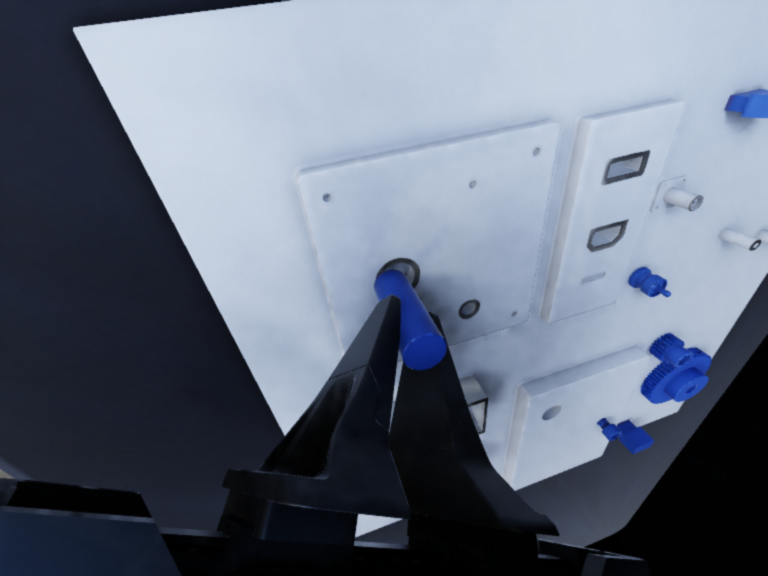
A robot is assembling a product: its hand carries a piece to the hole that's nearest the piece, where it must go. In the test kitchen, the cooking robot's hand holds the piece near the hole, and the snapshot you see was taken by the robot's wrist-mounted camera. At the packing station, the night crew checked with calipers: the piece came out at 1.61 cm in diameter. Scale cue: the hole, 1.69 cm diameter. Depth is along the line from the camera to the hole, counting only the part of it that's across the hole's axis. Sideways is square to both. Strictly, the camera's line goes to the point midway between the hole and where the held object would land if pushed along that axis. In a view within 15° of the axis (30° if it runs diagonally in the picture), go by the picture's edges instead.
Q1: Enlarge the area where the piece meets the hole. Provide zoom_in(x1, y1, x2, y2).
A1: zoom_in(300, 230, 460, 390)
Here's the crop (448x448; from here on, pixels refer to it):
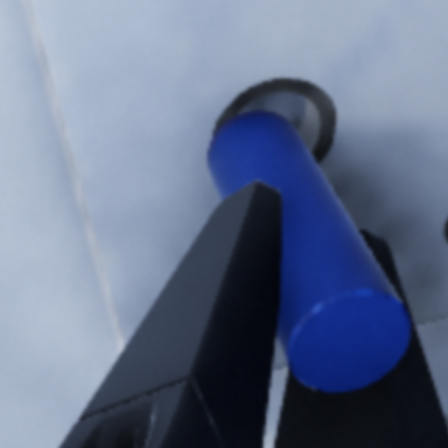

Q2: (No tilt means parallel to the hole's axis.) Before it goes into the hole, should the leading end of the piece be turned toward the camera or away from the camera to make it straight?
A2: toward

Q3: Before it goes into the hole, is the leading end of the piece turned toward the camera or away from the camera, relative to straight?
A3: away

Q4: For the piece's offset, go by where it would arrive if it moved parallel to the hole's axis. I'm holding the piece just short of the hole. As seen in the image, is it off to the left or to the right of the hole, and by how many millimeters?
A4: To the left, 4.3 mm

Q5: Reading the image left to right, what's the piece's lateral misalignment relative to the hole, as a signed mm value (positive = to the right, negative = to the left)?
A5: -4.3 mm

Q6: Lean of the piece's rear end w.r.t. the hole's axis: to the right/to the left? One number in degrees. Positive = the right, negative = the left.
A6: -1

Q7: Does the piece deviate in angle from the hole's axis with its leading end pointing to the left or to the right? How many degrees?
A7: right, 1°
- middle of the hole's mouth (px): [274, 136]
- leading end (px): [253, 152]
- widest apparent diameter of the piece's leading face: 97 px
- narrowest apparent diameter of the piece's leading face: 82 px
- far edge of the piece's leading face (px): [274, 187]
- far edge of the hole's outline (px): [294, 171]
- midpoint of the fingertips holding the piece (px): [291, 215]
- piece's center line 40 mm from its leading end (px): [327, 298]
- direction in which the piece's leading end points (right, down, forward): [-0.22, -0.49, 0.85]
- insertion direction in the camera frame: [-0.28, -0.54, 0.79]
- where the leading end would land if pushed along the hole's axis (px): [251, 148]
